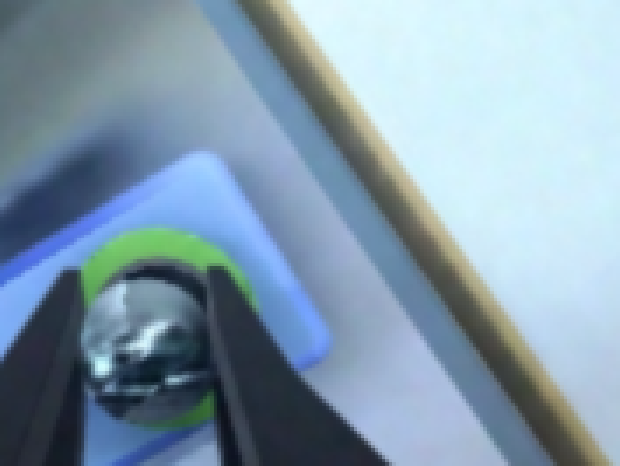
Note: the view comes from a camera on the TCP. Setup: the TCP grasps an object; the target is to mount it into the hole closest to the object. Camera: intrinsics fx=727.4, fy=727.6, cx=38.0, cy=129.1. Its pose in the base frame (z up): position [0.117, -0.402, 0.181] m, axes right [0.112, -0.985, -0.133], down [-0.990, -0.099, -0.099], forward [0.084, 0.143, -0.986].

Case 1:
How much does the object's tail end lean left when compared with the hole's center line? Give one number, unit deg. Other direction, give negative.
+1

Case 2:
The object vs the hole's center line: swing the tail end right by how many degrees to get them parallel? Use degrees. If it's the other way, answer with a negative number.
+1

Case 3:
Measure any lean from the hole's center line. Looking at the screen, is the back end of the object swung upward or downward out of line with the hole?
downward

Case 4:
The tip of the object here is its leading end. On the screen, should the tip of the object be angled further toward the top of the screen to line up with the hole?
No

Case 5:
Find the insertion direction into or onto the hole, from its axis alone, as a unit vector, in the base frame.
[0.00, 0.00, -1.00]

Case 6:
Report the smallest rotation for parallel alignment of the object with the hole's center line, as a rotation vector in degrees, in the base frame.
[-1, 20, 0]

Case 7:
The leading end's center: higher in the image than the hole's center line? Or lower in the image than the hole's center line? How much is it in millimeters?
0.4 mm higher

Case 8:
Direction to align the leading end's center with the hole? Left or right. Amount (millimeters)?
3.0 mm right

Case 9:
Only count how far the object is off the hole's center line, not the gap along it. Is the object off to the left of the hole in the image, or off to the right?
It's off to the left.

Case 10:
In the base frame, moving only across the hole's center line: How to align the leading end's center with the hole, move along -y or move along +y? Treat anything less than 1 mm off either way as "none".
-y

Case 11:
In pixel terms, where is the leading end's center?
(145, 336)

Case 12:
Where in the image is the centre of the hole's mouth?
(160, 328)

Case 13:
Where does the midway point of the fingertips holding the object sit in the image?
(144, 291)

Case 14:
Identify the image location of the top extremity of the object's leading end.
(144, 276)

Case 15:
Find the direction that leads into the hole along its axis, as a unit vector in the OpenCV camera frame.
[0.13, 0.10, 0.99]

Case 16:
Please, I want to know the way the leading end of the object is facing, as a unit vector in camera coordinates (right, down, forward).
[0.14, -0.25, 0.96]

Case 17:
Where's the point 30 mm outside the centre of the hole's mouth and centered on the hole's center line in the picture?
(167, 362)

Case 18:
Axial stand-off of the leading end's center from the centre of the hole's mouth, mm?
Can't tell exactly from nearly end-on: probably 1 to 17 mm. A side view would help.

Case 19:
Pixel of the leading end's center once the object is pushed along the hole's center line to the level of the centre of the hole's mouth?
(145, 326)
